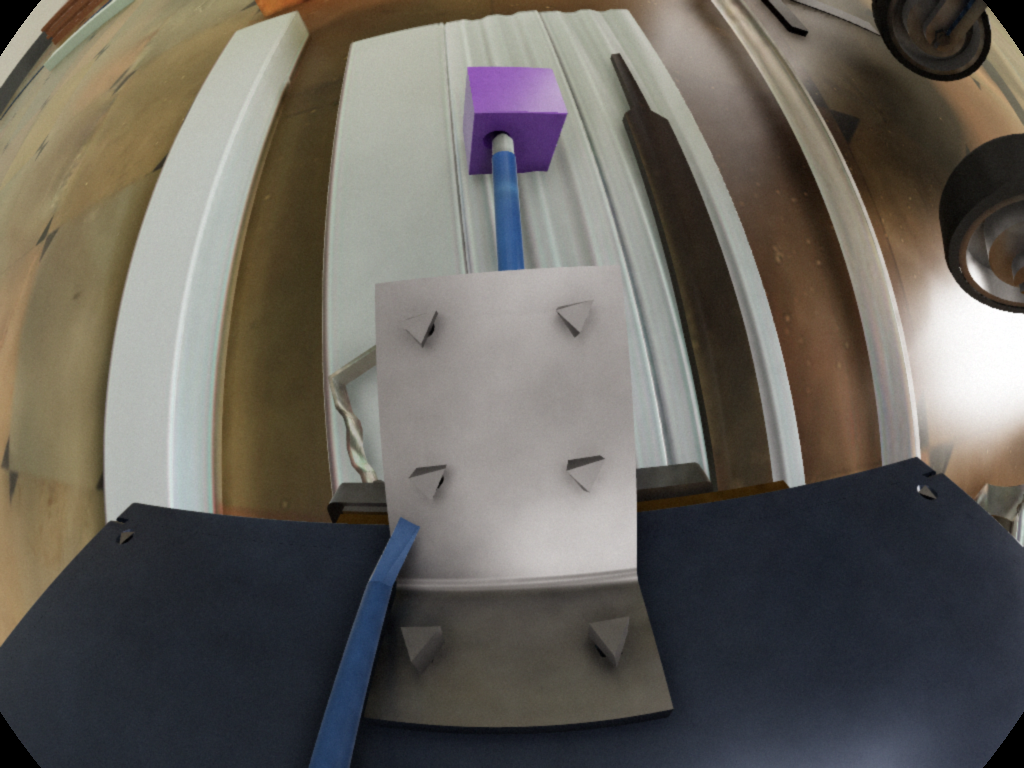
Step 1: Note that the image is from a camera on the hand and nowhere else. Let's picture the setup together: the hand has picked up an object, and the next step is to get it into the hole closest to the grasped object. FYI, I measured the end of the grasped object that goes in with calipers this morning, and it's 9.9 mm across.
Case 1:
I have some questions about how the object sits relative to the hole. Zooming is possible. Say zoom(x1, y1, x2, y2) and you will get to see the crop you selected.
zoom(430, 80, 550, 200)
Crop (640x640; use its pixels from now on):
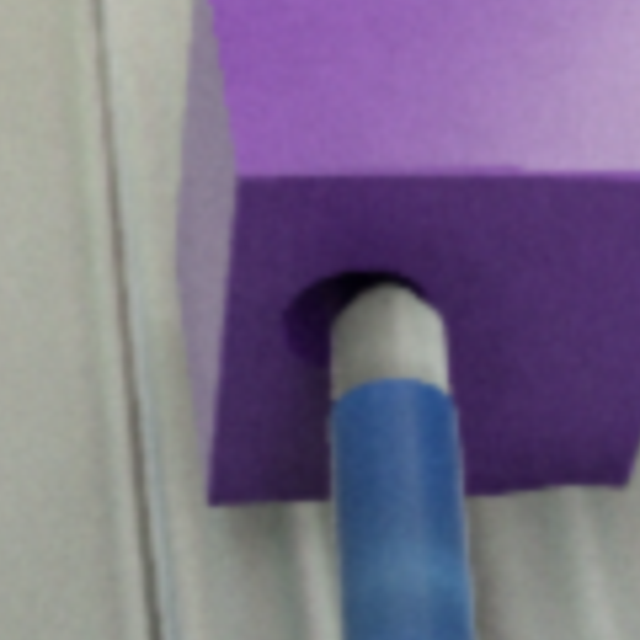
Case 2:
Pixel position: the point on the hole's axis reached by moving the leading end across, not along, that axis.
[361, 342]
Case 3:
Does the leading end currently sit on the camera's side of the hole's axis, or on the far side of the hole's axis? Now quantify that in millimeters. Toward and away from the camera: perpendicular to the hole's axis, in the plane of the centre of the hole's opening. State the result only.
camera's side, 4.2 mm
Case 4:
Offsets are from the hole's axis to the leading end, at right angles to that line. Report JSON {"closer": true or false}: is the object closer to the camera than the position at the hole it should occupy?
{"closer": true}
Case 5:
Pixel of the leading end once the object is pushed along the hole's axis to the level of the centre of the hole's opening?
[380, 283]
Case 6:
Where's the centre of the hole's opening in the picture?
[357, 321]
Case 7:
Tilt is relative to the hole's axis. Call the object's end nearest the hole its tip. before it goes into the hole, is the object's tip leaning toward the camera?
yes
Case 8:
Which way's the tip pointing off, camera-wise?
Toward the camera.
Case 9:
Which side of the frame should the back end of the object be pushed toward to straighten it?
Right
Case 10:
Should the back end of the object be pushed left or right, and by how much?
Right, 5°
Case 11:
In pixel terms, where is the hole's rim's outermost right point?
[434, 308]
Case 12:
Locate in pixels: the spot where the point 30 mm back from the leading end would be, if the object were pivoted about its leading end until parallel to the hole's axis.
[440, 583]
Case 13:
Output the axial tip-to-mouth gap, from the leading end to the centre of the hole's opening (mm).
2.5 mm
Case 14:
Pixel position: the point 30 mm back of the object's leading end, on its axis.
[406, 601]
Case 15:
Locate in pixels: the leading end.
[385, 304]
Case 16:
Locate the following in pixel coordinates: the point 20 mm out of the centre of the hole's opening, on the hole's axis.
[390, 497]
